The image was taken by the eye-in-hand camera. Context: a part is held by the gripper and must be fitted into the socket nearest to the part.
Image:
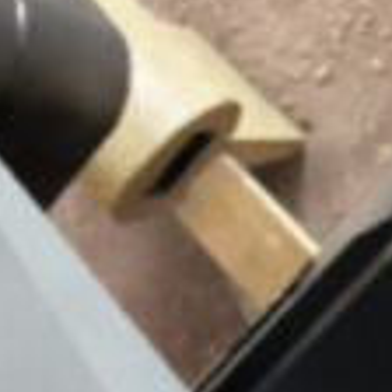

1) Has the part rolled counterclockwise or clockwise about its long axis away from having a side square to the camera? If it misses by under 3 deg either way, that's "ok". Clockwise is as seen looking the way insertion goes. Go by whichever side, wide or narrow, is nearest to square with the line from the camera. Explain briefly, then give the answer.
Across its leading end, its midline runs from (172, 208) to (223, 152)
Square to the camera, that would run from (170, 207) to (225, 153)
So it's rolled about 12° counterclockwise
Final answer: Counterclockwise
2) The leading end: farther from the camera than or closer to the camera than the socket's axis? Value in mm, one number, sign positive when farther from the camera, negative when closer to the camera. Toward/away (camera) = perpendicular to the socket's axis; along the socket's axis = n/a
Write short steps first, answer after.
Leading end at (198, 180), socket at (180, 164)
Gap along the axis ≈ 4.6 mm
Pushed straight in, it lands at (179, 160)
Its miss has a component of 3.1 px closer to the camera
Scale that way ≈ 1.73 px/mm
Offset = 3.1 / 1.73 = 1.8 mm
Final answer: -1.8
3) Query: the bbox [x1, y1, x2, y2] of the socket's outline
[140, 131, 218, 198]
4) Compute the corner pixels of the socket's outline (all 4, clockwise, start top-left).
(195, 132), (218, 131), (166, 193), (140, 198)
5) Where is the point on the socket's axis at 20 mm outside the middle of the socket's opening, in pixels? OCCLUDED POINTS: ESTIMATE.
(264, 252)
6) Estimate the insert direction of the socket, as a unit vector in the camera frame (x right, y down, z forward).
[-0.68, -0.66, 0.34]
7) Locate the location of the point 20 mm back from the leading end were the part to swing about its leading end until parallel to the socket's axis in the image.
(285, 271)
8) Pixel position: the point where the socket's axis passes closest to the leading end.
(198, 183)
